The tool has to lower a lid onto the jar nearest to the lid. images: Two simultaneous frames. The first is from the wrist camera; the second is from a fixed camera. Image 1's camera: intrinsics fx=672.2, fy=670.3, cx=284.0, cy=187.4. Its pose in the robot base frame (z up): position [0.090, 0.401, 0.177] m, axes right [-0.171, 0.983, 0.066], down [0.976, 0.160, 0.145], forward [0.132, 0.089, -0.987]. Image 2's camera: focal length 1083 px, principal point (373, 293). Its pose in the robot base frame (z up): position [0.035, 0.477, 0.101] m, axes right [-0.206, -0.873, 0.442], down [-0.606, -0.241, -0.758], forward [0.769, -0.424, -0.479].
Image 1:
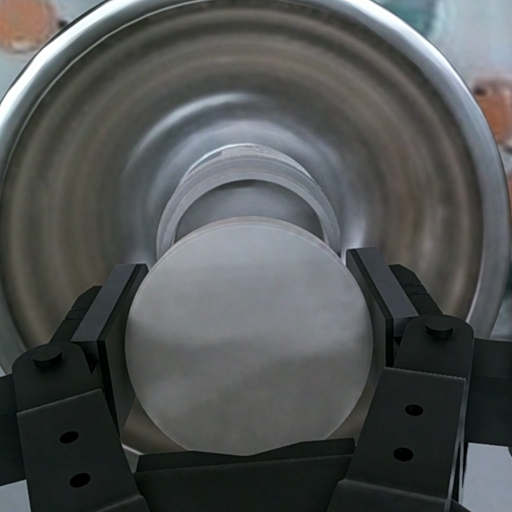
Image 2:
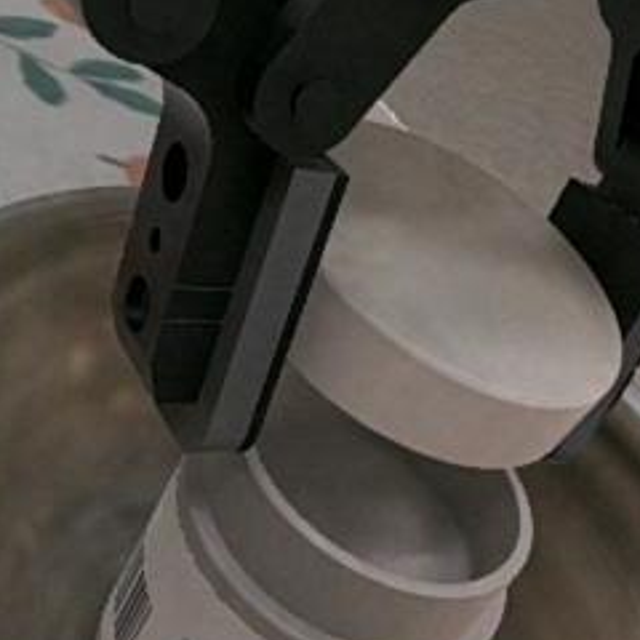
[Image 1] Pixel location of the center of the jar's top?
(250, 259)

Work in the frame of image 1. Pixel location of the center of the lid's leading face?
(250, 329)

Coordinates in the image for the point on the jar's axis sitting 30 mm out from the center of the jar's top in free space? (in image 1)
(252, 296)

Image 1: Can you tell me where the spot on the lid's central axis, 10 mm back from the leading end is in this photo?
(249, 342)

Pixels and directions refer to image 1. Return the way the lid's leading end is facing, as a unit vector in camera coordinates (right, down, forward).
[-0.04, -0.05, 1.00]

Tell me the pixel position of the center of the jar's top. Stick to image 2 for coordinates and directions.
(390, 460)

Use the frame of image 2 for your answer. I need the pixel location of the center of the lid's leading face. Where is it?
(409, 313)

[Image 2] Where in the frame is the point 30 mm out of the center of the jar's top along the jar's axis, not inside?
(505, 284)

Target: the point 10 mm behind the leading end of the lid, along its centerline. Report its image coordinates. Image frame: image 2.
(449, 259)

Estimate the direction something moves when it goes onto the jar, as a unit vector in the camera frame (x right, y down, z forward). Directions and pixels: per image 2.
[-0.44, 0.76, 0.48]

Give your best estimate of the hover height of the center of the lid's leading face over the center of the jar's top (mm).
14.9

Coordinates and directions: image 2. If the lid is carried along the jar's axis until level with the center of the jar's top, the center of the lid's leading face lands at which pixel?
(359, 394)

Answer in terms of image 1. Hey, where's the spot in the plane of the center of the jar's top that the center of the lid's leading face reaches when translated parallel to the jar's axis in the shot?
(249, 308)

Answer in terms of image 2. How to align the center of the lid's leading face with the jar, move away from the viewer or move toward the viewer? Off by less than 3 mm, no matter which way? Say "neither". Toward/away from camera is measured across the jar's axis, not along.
toward

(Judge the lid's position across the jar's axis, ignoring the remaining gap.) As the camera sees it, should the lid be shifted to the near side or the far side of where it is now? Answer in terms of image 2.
the near side

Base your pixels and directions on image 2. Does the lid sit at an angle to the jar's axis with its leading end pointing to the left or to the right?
left

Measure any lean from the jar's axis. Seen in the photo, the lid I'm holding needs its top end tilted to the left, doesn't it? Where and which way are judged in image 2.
Yes

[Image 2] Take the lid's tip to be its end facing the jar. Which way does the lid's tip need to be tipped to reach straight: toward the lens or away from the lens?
Toward the lens, by 2.7°.

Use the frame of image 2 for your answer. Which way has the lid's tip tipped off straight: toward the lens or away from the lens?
Away from the lens, by 2.7°.
